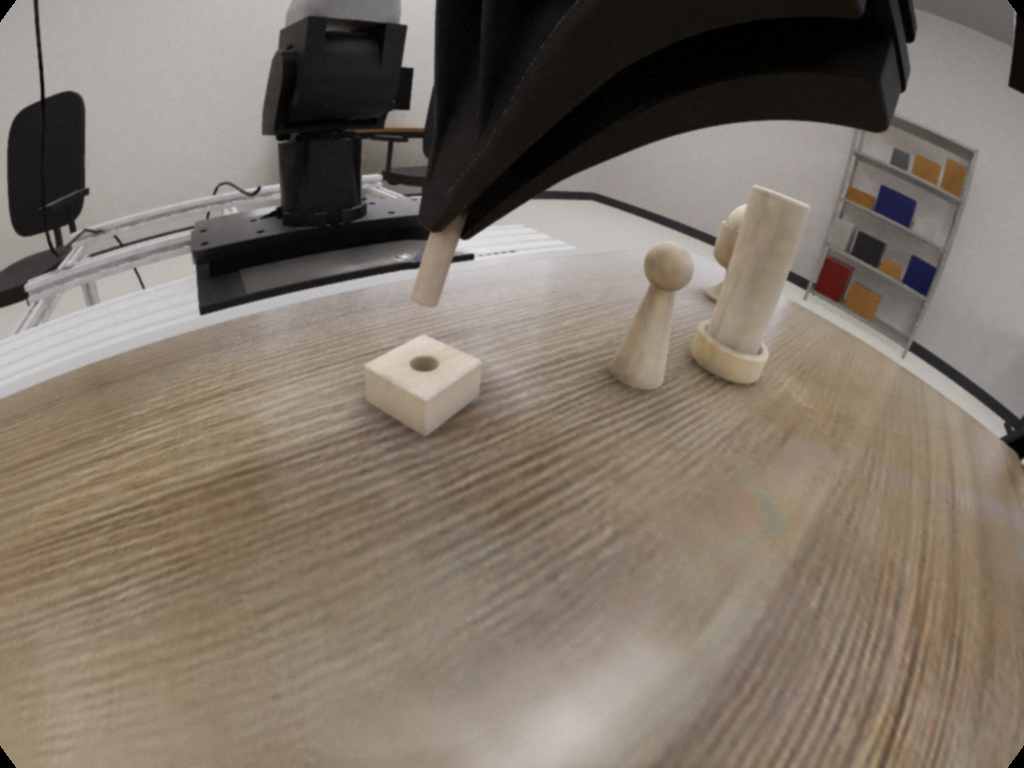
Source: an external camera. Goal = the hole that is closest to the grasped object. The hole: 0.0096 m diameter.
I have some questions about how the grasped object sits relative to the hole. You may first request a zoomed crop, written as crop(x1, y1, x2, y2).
crop(350, 200, 560, 410)
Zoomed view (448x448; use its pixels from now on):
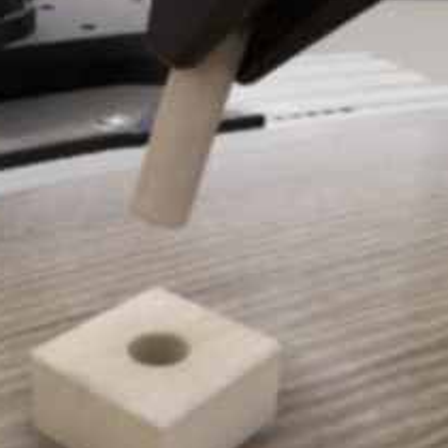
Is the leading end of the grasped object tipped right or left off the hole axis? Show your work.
Leading end at [157, 217]
20 mm back along its center line: [200, 87]
If it were straight, that would be at [163, 85]
The difference has a component of 37.4 px right
At about 7.24 px/mm, that's 37.4 / 7.24 = 5.2 mm
Its tail end leans asin(5.2 / 20) = 15° that way, so its leading end points left
Answer: left
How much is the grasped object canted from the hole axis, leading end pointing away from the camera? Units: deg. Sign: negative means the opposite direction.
-7
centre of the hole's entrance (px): [158, 347]
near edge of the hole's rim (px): [158, 364]
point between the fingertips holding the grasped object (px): [200, 67]
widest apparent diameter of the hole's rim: 61 px
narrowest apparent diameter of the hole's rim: 33 px
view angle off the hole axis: 58 degrees
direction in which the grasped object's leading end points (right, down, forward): [-0.35, 0.85, 0.39]
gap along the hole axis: 22.7 mm
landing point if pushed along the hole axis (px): [154, 349]
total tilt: 17 degrees
